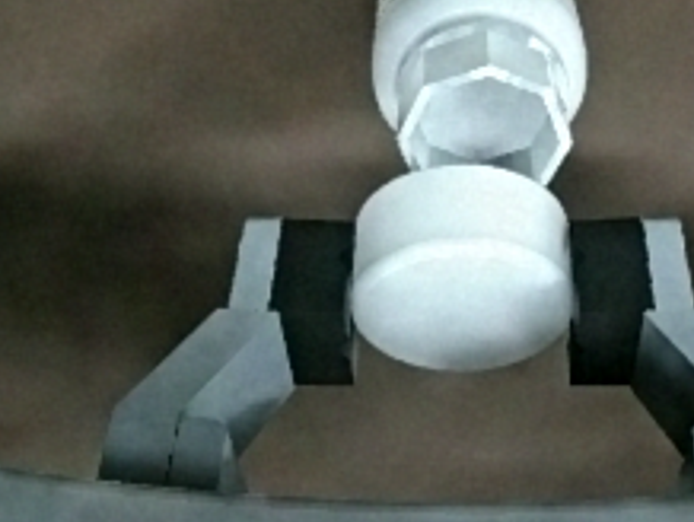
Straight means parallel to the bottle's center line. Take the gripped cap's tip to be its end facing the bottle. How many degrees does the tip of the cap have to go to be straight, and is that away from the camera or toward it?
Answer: 13°, away from the camera
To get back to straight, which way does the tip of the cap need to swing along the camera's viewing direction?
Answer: Away from the camera
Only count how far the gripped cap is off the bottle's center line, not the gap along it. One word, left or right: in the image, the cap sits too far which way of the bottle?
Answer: left
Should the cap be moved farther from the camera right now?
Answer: No
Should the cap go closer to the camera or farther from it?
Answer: Closer
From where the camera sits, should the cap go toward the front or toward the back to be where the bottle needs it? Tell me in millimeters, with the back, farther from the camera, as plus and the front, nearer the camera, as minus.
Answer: -11 mm
